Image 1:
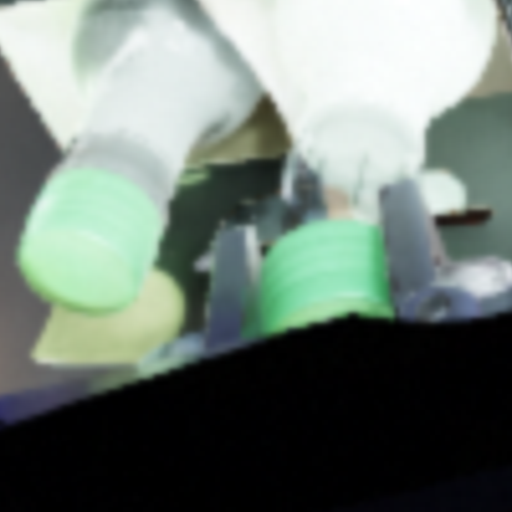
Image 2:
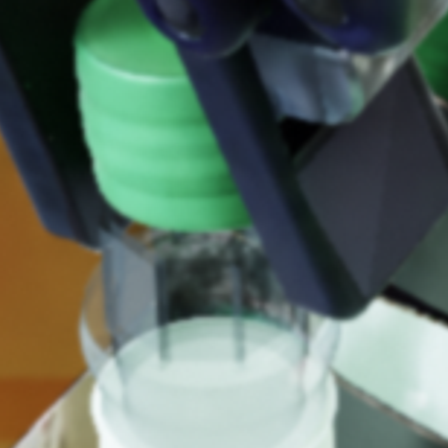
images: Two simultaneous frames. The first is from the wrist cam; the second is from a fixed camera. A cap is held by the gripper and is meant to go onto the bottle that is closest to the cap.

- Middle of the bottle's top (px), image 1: (340, 244)
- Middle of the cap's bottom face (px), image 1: (335, 267)
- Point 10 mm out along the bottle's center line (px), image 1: (331, 286)
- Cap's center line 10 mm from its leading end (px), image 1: (339, 311)
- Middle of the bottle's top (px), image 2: (203, 199)
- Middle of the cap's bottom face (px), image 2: (227, 167)
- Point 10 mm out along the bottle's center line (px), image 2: (199, 121)
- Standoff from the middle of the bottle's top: 3.0 mm
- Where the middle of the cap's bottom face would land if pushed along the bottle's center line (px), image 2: (228, 190)
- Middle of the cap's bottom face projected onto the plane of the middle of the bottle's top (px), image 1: (337, 255)
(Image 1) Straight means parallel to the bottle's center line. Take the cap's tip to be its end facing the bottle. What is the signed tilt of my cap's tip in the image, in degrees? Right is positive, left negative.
-12°
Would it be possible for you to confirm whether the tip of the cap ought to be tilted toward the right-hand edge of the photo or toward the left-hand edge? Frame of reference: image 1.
It ought to be tilted toward the right-hand edge.
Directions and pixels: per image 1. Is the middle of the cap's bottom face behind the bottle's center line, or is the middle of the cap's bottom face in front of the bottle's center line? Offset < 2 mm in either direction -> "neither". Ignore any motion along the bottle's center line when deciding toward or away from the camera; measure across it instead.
Behind
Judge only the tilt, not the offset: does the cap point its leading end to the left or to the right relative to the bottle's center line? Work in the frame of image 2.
Right
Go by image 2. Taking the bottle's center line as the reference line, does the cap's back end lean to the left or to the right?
Left
